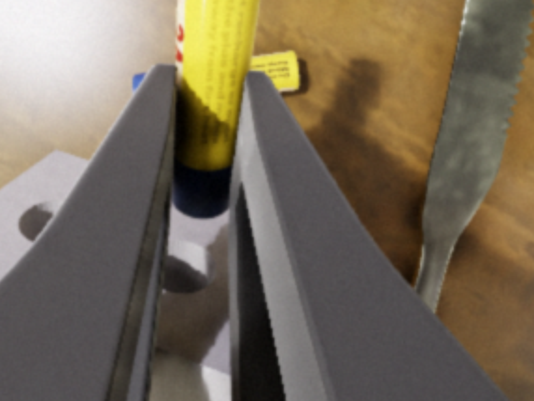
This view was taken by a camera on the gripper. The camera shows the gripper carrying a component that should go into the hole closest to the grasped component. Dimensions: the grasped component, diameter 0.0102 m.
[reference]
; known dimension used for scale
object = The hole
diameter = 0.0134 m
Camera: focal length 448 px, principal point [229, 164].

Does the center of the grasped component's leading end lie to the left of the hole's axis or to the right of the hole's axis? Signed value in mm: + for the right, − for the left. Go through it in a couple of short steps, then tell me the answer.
Leading end at [201, 203], hole at [180, 265]
Gap along the axis ≈ 14.4 mm
Pushed straight in, it lands at [190, 265]
Its miss has a component of 9.0 px to the right
Scale that way ≈ 5.42 px/mm
Offset = 9.0 / 5.42 = 1.7 mm
=> 1.7

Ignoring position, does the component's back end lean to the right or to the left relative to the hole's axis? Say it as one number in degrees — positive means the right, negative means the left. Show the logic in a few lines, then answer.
Leading end at [201, 203]
30 mm back along its center line: [216, 30]
If it were straight, that would be at [232, 26]
The difference has a component of 15.4 px to the left
At about 7.61 px/mm, that's 15.4 / 7.61 = 2.0 mm
Its back end leans asin(2.0 / 30) = 4° that way, so its leading end points to the right
=> -4

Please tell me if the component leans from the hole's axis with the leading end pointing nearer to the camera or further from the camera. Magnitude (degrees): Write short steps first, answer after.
Leading end at [201, 203]
30 mm back along its center line: [216, 30]
If it were straight, that would be at [232, 26]
The difference has a component of 5.1 px nearer to the camera
At about 2.01 px/mm, that's 5.1 / 2.01 = 2.5 mm
Its back end leans asin(2.5 / 30) = 5° that way, so its leading end points further from the camera
=> Further, 5 degrees

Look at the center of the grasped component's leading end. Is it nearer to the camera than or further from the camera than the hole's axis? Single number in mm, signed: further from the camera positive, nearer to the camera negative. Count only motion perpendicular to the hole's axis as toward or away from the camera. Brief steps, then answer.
Leading end at [201, 203], hole at [180, 265]
Gap along the axis ≈ 14.4 mm
Pushed straight in, it lands at [190, 265]
Its miss has a component of 1.6 px further from the camera
Scale that way ≈ 3.9 px/mm
Offset = 1.6 / 3.9 = 0.4 mm
=> 0.4
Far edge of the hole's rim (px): [185, 241]
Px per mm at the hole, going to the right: 5.4
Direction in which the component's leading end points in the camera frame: [-0.10, 0.80, 0.59]
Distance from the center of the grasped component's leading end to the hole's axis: 1.7 mm
